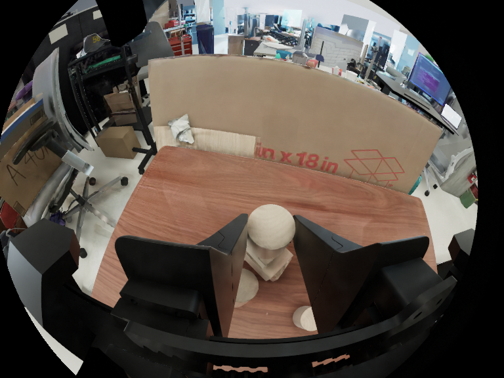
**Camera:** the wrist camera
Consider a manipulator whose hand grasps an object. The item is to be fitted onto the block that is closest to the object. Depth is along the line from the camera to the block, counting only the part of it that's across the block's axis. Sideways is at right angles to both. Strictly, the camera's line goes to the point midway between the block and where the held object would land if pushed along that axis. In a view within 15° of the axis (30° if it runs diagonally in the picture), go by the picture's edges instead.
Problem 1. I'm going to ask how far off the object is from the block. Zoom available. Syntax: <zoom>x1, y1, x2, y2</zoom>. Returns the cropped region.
<zoom>200, 180, 310, 290</zoom>
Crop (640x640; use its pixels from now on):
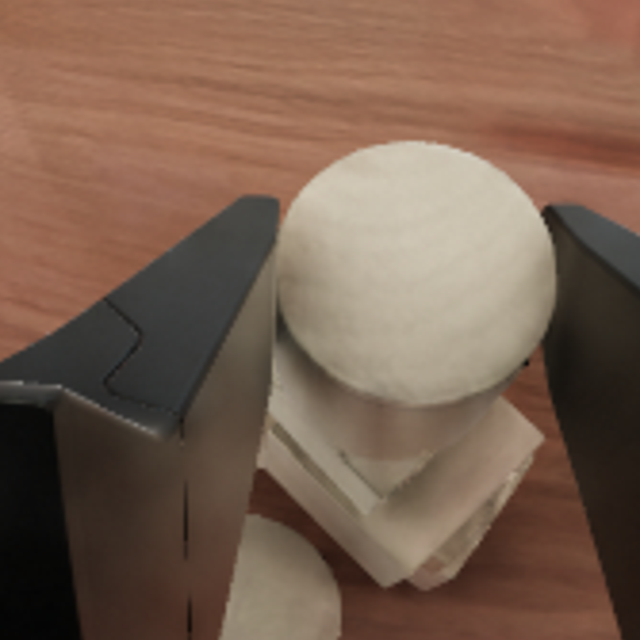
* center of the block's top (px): [385, 352]
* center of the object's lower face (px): [389, 351]
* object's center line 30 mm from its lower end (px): [419, 264]
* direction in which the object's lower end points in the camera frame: [-0.03, 0.55, 0.83]
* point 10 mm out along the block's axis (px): [396, 328]
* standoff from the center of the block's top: 8.2 mm
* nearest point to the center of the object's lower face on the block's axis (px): [394, 333]
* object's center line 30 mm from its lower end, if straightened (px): [431, 260]
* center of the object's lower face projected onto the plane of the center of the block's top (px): [380, 370]
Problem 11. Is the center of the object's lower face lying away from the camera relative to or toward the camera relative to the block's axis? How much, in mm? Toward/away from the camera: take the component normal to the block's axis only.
toward, 2.6 mm
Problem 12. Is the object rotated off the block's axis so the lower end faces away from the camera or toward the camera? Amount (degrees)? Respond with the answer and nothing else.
away, 2°
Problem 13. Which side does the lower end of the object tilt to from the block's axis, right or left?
right
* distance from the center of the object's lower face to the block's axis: 2.6 mm
